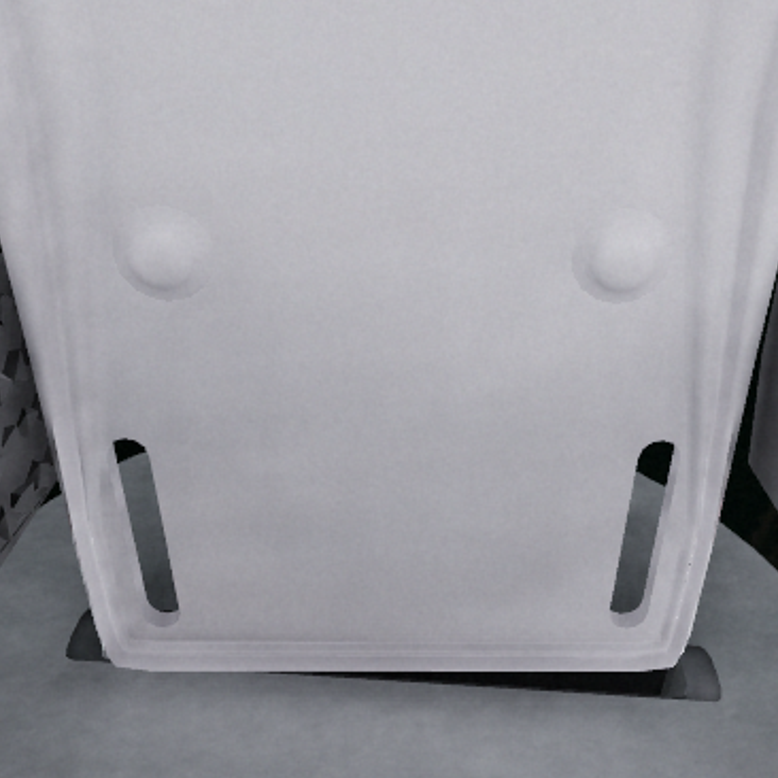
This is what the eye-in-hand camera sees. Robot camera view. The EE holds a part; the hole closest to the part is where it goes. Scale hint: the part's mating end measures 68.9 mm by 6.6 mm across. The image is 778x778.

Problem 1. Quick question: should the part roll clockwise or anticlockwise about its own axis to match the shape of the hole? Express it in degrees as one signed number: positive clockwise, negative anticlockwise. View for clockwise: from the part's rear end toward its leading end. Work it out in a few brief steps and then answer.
Across its leading end, its midline runs from (121, 654) to (667, 655)
Matched to the hole, that would run from (123, 648) to (669, 660)
So it's rolled about 1° anticlockwise
Answer: 1
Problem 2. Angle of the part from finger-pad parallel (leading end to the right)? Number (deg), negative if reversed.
-1
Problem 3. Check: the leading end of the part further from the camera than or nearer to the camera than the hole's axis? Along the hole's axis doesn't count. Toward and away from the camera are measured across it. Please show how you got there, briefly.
Leading end at (395, 654), hole at (396, 652)
Gap along the axis ≈ 2.6 mm
Pushed straight in, it lands at (394, 670)
Its miss has a component of 18.3 px nearer to the camera
Scale that way ≈ 6.3 px/mm
Offset = 18.3 / 6.3 = 2.9 mm
Answer: Nearer
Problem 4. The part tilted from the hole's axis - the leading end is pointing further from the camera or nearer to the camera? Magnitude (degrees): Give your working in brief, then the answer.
Leading end at (395, 654)
50 mm back along its center line: (393, 253)
If it were straight, that would be at (426, 257)
The difference has a component of 2.8 px further from the camera
At about 4.02 px/mm, that's 2.8 / 4.02 = 0.7 mm
Its rear end leans asin(0.7 / 50) = 1° that way, so its leading end points nearer to the camera
Answer: 1° nearer
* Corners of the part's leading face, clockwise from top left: (128, 633), (661, 634), (675, 676), (113, 675)
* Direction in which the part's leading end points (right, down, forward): [-0.01, 0.89, 0.46]
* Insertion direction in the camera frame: [-0.07, 0.88, 0.48]
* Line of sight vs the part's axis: 45°
